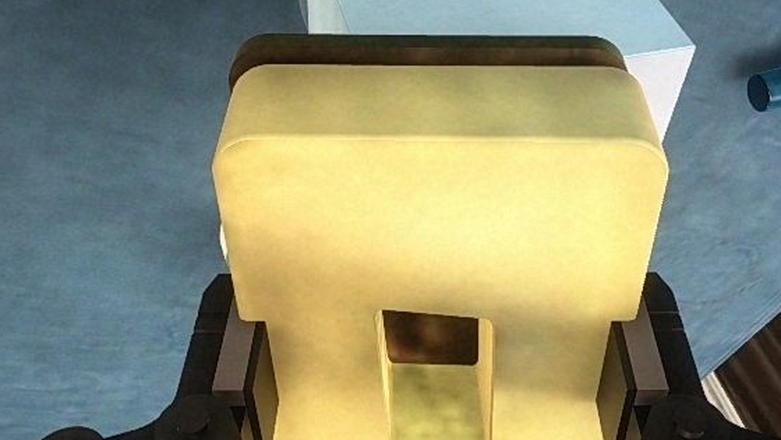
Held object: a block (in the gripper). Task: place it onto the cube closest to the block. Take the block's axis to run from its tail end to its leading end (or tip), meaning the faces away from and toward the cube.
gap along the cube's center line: 18 mm
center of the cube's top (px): [518, 189]
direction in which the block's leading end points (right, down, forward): [0.01, -0.64, 0.76]
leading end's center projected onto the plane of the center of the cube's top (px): [404, 203]
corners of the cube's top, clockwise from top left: [372, 95], [699, 44], [623, 257], [368, 310]
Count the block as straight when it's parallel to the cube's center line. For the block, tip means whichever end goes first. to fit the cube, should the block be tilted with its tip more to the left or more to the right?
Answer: left
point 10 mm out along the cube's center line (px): [534, 221]
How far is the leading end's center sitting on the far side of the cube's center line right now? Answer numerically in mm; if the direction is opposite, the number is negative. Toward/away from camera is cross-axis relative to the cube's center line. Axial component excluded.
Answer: -12
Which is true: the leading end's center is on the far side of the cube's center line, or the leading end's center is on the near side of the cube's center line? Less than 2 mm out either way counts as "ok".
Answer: near side
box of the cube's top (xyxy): [368, 44, 699, 310]
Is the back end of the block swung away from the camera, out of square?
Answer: No
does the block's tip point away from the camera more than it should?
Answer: yes
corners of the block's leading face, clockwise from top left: [227, 30], [631, 27], [564, 423], [291, 423]
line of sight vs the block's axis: 43.8°
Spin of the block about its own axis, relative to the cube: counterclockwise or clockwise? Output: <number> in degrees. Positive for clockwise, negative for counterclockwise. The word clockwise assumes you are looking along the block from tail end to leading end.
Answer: -2.1
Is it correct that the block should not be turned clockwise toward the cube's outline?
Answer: No
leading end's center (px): [427, 264]
